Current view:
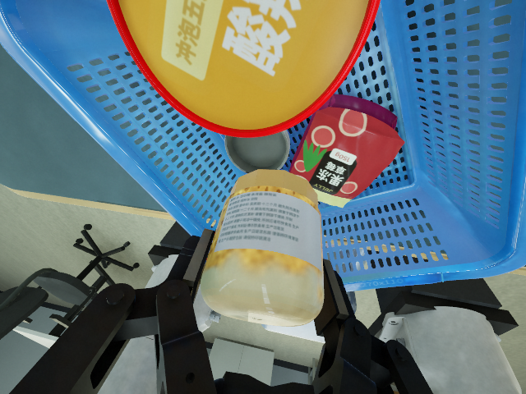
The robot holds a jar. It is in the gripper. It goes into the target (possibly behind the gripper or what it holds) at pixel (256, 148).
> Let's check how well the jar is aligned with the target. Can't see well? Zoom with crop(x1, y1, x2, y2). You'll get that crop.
crop(110, 50, 420, 360)
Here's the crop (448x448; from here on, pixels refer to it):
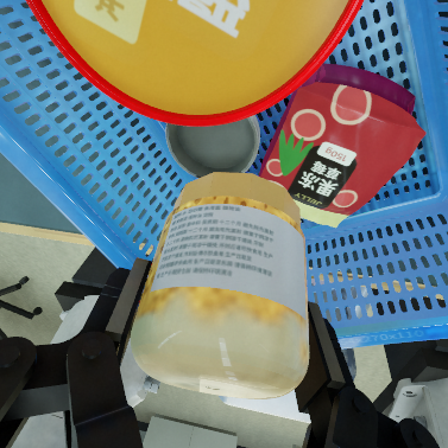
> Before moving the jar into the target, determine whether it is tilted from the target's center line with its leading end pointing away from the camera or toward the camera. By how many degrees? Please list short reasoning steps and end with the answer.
Leading end at [236, 215]
50 mm back along its center line: [223, 312]
If it were straight, that would be at [215, 296]
The difference has a component of 16.5 px away from the camera
At about 1.5 px/mm, that's 16.5 / 1.5 = 11.0 mm
Its tail end leans asin(11.0 / 50) = 13° that way, so its leading end points toward the camera
So: Toward, 13°
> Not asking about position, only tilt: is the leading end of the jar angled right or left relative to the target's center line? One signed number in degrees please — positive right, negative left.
-7
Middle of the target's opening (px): [210, 141]
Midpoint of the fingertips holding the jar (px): [223, 295]
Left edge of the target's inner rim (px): [169, 125]
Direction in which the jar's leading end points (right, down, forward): [0.14, -0.79, 0.60]
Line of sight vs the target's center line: 28°
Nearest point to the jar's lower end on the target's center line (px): [177, 205]
